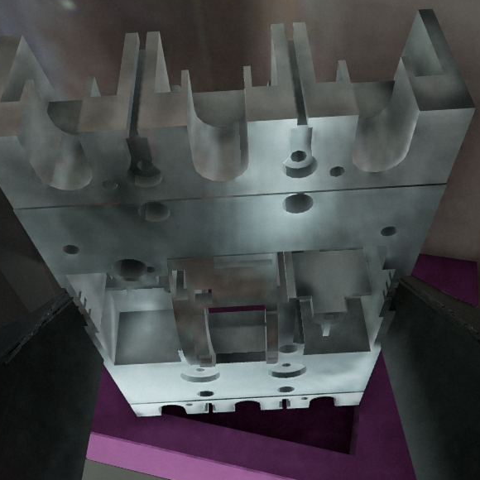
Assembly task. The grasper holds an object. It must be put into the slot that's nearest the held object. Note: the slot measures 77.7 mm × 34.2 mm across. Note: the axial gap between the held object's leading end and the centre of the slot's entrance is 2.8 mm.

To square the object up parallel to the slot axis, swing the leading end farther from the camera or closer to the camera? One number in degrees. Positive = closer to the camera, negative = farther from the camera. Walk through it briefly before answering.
Leading end at (245, 367)
50 mm back along its center line: (239, 298)
If it were straight, that would be at (236, 289)
The difference has a component of 9.3 px closer to the camera
At about 2.99 px/mm, that's 9.3 / 2.99 = 3.1 mm
Its rear end leans asin(3.1 / 50) = 4° that way, so its leading end points farther from the camera
=> 4
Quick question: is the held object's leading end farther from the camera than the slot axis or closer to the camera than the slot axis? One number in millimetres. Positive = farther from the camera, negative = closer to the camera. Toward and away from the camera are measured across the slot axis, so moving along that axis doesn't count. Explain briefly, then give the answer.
Leading end at (245, 367), slot at (249, 382)
Gap along the axis ≈ 2.8 mm
Pushed straight in, it lands at (246, 370)
Its miss has a component of 12.1 px farther from the camera
Scale that way ≈ 2.65 px/mm
Offset = 12.1 / 2.65 = 4.6 mm
=> 4.6
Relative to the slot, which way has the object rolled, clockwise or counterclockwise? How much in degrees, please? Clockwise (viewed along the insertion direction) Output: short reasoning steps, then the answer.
Across its leading end, its midline runs from (140, 372) to (351, 361)
Matched to the slot, that would run from (146, 346) to (352, 389)
So it's rolled about 16° counterclockwise
=> 16 deg counterclockwise
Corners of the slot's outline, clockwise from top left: (161, 321), (365, 359), (355, 455), (129, 406)
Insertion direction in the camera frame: [0.06, 0.64, 0.77]
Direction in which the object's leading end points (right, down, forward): [0.05, 0.59, 0.81]
